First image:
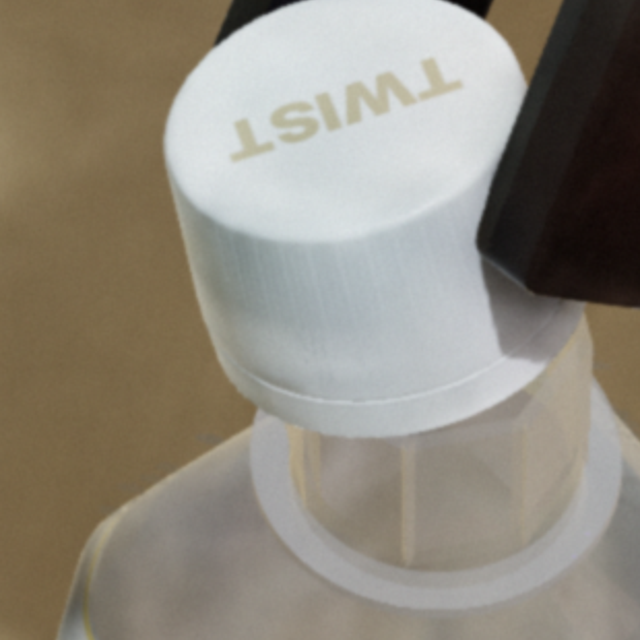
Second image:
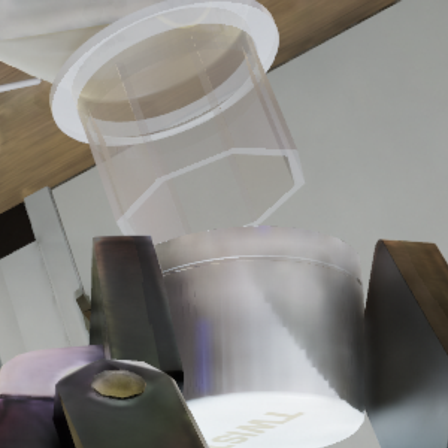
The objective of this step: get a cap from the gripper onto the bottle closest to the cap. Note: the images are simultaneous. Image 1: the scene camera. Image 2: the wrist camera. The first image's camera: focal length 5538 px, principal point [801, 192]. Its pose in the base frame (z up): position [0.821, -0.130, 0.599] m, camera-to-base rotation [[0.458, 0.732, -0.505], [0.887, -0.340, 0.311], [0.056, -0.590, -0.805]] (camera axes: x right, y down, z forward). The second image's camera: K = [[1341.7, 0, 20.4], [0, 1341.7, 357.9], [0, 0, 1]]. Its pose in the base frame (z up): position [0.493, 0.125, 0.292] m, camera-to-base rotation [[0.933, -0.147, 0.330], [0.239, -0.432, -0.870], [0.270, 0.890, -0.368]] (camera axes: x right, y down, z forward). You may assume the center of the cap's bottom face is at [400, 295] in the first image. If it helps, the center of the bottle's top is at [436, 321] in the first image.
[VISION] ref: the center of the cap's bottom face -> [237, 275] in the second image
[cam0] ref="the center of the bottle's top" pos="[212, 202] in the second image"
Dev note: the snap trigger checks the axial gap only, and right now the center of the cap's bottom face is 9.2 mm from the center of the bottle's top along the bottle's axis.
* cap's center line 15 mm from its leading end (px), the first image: [362, 166]
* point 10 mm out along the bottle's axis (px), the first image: [436, 252]
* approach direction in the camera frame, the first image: [-0.06, 0.59, 0.81]
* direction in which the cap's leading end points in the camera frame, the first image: [0.16, 0.71, 0.69]
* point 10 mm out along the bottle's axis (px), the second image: [237, 267]
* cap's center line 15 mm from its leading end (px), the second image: [245, 381]
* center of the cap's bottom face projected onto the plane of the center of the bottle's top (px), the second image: [215, 217]
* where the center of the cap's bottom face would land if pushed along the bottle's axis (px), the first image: [401, 358]
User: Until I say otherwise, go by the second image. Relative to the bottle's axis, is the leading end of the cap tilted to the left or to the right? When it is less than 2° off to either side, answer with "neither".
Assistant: right
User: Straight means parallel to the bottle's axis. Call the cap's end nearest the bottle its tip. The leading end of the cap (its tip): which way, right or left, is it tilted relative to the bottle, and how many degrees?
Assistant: Right, 15°
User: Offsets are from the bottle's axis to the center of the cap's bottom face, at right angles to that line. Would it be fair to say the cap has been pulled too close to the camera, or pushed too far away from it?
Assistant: pushed
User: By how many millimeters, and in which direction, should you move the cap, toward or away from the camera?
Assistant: 4.8 mm toward the camera
